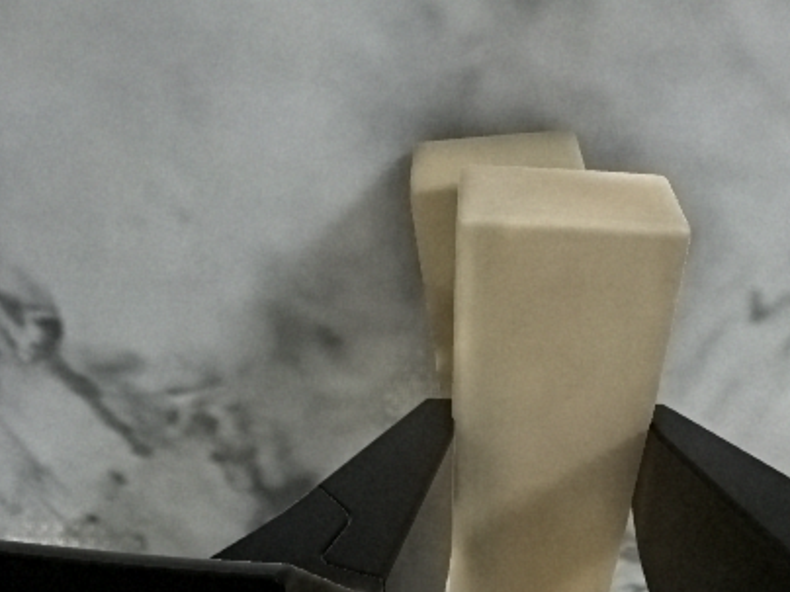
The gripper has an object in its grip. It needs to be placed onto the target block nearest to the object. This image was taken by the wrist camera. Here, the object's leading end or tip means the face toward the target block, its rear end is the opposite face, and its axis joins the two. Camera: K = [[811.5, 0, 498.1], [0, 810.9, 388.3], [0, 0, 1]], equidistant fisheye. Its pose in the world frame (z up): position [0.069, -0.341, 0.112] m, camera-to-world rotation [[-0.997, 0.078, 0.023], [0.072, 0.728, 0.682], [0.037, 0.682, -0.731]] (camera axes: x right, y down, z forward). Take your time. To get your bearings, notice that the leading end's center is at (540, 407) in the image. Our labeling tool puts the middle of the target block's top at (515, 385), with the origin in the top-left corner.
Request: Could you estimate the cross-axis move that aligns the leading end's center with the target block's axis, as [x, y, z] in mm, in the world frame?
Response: [3.4, 6.7, 0.0]
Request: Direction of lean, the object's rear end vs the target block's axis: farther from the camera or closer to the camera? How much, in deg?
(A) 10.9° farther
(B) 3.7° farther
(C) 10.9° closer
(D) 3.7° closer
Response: D
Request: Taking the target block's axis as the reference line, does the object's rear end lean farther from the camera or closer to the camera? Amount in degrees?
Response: closer, 3.7°
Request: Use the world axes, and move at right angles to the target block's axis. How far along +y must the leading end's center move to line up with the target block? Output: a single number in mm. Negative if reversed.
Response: 7
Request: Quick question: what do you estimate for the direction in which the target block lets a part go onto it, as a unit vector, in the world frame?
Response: [0.00, 0.00, -1.00]
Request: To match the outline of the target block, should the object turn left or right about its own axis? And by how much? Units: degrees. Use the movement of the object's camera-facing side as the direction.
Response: left, 7.1°
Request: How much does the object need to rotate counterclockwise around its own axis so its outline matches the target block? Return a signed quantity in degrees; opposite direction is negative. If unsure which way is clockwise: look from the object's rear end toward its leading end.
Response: 7.1
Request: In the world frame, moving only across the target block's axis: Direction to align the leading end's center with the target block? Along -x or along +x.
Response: +x
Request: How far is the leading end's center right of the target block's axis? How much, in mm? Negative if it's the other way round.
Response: 4
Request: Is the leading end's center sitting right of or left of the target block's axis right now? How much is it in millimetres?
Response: right, 4 mm
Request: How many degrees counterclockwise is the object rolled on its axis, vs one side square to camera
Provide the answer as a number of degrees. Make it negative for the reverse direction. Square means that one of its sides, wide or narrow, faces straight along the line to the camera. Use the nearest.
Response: -8.6
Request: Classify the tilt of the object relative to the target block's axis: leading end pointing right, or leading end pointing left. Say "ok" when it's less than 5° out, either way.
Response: ok
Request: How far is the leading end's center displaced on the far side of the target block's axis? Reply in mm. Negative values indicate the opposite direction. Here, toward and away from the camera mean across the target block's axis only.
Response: -7
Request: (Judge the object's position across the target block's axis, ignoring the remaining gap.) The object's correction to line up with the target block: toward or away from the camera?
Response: Away
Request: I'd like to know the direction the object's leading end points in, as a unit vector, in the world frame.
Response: [-0.01, 0.06, -1.00]
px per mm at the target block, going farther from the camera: 4.5
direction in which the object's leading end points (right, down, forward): [-0.02, -0.63, 0.77]
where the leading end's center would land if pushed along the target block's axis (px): (534, 352)
